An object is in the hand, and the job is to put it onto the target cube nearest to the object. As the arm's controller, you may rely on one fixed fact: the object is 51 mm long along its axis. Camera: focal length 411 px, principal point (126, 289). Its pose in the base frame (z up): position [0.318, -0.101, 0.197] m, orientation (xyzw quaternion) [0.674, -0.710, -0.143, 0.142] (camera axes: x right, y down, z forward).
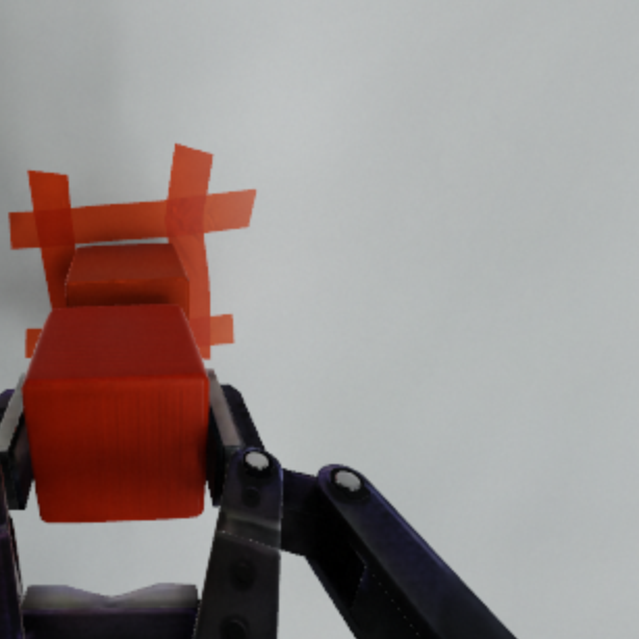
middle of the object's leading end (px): (118, 363)
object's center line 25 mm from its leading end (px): (117, 402)
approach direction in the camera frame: [-0.01, -0.39, 0.92]
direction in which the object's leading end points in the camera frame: [-0.01, -0.35, 0.94]
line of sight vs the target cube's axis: 30 degrees
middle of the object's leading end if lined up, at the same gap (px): (129, 350)
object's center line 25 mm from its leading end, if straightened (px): (117, 405)
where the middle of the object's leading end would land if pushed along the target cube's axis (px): (118, 350)
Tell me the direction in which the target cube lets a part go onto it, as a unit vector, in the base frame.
[0.00, 0.00, -1.00]
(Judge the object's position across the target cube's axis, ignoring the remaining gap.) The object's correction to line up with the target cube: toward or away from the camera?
Toward
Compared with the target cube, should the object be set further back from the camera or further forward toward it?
Further forward
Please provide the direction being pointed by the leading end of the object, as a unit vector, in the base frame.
[-0.05, 0.00, -1.00]
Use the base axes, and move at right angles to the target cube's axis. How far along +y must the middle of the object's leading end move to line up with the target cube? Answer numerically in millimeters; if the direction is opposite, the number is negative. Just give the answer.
-4.6
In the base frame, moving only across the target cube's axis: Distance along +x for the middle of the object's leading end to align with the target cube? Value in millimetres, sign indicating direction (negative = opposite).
+5.8
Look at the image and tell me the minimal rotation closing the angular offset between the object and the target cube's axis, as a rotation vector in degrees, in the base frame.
[0, -3, 0]
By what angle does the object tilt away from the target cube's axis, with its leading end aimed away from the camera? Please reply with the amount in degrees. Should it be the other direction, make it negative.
+3
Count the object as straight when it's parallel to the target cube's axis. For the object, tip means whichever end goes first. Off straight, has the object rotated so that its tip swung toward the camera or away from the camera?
Away from the camera
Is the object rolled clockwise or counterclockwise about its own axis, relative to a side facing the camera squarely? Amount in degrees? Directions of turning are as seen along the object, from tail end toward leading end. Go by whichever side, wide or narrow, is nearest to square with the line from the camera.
3 degrees counterclockwise
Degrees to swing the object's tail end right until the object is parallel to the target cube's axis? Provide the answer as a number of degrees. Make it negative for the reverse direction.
0
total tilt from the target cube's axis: 3 degrees
